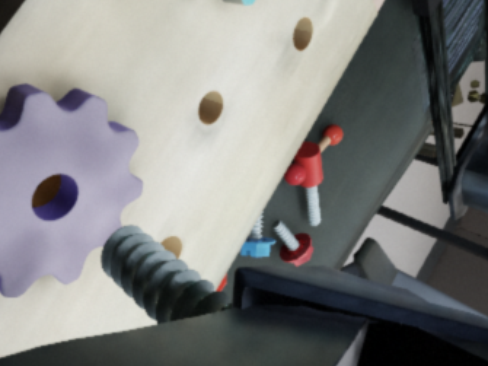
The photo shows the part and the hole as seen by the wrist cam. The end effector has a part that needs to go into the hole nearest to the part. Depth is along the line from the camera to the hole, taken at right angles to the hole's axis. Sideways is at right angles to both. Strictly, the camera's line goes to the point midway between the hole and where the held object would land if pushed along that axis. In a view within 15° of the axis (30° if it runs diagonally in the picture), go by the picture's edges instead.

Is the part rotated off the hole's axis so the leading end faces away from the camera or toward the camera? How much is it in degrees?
Away, 4.4 degrees
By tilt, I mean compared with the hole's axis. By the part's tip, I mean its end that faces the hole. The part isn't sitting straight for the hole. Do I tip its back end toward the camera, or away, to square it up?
Away
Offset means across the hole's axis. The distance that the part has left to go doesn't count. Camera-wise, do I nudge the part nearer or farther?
nearer
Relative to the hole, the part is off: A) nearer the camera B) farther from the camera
B
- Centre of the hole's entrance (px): (56, 197)
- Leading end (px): (121, 245)
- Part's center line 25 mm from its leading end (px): (192, 306)
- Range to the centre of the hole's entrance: 12.4 cm
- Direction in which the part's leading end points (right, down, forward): [-0.65, -0.30, 0.70]
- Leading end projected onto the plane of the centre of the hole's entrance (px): (64, 203)
